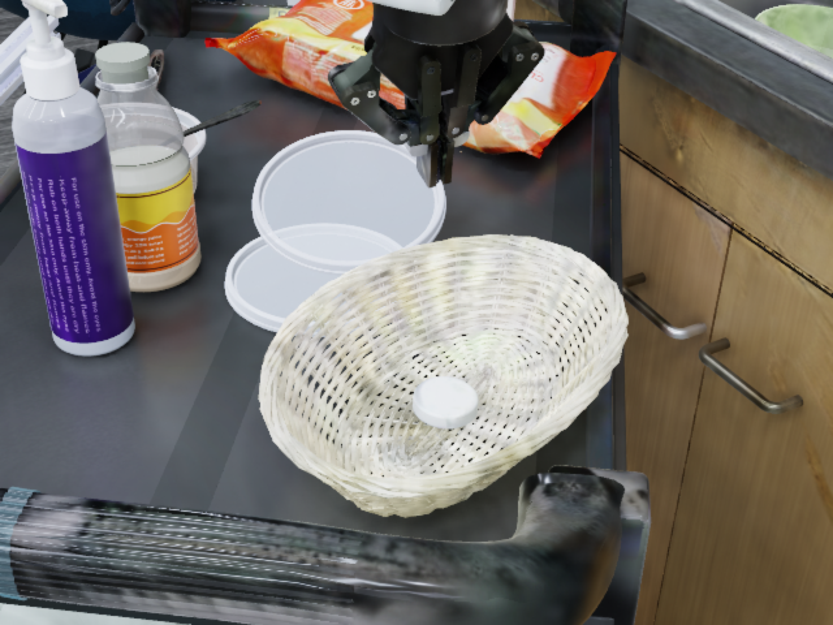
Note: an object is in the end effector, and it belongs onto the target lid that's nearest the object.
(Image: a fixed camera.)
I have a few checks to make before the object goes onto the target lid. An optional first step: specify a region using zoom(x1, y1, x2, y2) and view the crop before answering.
zoom(160, 20, 600, 460)
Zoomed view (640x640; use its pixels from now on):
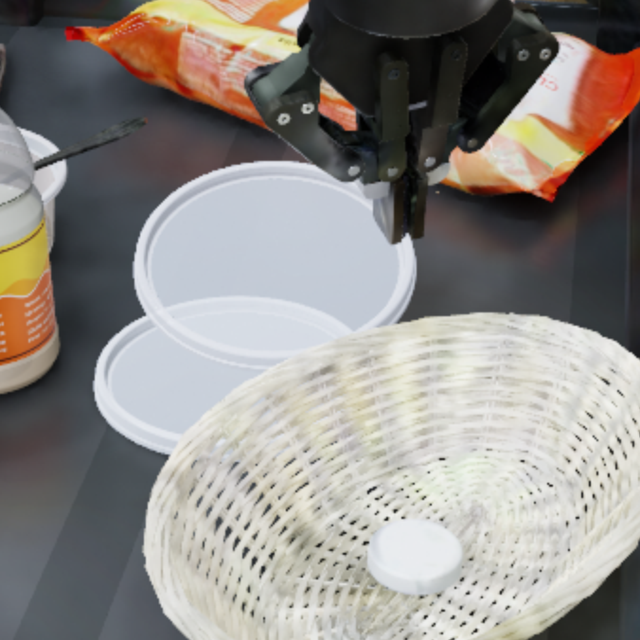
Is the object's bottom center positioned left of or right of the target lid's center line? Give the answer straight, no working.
Right
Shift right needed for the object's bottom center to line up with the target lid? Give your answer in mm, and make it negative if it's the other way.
-19
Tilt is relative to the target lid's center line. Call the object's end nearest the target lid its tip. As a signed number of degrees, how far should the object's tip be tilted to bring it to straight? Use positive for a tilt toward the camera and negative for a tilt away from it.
+16°
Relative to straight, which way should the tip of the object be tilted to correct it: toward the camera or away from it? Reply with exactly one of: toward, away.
toward
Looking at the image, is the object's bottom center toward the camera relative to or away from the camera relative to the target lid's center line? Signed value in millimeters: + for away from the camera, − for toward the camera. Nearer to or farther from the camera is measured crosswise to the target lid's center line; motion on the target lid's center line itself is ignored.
+17
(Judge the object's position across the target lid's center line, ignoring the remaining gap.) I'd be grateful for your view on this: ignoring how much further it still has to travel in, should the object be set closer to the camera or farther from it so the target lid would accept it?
closer
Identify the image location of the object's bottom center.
[275, 267]
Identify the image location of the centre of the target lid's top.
[233, 364]
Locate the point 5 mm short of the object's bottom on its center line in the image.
[275, 259]
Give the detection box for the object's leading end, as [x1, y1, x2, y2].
[134, 172, 415, 372]
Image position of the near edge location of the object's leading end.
[280, 372]
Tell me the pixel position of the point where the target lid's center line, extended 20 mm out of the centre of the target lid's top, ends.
[232, 324]
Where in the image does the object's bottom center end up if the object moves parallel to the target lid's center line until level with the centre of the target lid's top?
[277, 342]
